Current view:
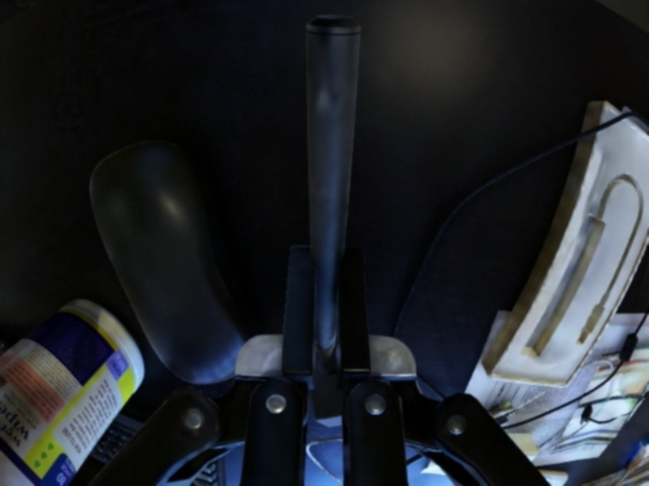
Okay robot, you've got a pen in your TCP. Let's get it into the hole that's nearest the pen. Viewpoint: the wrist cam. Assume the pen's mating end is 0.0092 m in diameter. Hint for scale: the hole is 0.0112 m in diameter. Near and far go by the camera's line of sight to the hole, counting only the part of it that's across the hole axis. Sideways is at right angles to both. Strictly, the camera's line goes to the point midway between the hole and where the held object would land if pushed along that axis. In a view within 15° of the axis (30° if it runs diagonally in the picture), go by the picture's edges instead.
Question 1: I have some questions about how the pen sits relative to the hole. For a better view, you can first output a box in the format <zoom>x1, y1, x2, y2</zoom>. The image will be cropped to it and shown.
<zoom>280, 310, 390, 420</zoom>
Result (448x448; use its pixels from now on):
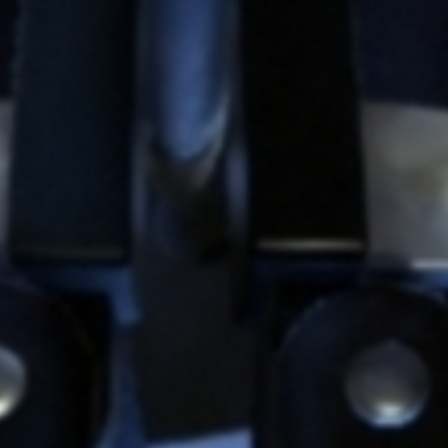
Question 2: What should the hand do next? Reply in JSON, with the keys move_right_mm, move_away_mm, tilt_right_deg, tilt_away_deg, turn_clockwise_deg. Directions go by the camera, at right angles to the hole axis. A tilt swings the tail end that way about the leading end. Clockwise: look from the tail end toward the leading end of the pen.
{"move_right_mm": 0.7, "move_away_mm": -3.3, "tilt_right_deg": -11, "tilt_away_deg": -1, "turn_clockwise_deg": 0}
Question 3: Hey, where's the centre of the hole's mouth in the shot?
[200, 218]
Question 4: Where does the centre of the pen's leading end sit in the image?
[179, 191]
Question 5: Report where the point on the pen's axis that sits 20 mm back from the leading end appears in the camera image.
[181, 119]
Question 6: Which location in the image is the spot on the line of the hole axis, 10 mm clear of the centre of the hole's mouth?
[188, 194]
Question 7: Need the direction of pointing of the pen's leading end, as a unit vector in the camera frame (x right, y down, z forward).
[-0.01, 0.68, 0.74]
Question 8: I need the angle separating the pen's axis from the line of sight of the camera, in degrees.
22
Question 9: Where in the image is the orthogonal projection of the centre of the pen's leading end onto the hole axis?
[197, 212]
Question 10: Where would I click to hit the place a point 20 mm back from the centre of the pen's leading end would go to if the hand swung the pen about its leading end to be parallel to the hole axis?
[149, 136]
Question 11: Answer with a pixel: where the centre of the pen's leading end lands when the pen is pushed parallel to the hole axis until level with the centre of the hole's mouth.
[182, 197]
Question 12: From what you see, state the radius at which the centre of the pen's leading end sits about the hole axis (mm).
3
